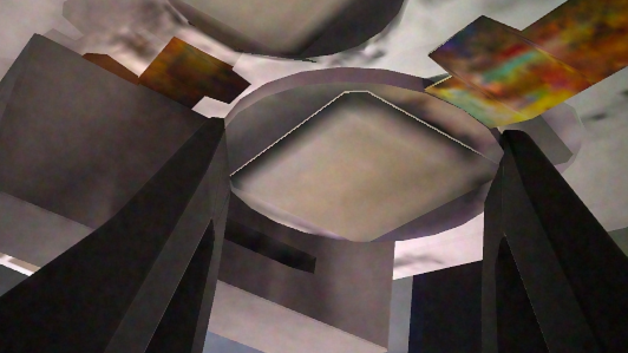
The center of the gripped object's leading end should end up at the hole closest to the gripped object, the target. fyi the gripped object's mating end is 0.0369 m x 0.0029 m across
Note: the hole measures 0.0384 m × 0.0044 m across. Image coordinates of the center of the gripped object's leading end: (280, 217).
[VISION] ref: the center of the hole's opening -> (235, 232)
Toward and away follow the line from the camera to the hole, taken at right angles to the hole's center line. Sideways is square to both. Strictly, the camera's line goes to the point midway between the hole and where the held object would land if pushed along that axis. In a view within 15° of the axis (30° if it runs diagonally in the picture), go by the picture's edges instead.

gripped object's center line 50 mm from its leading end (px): (507, 76)
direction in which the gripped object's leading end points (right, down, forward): [-0.51, 0.39, 0.76]
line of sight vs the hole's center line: 38°
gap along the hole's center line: 23.2 mm
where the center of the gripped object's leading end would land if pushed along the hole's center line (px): (209, 257)
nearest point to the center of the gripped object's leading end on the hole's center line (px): (306, 190)
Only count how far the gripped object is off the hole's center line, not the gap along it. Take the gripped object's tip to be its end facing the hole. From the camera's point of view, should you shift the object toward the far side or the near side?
The far side
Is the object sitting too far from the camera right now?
No
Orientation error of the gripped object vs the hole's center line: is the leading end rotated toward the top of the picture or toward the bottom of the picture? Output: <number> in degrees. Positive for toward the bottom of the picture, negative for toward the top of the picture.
1
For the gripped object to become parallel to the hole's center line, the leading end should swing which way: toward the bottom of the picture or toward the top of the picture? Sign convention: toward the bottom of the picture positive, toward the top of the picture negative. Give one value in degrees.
-1
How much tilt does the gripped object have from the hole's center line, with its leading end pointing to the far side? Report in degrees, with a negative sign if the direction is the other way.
1
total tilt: 2°
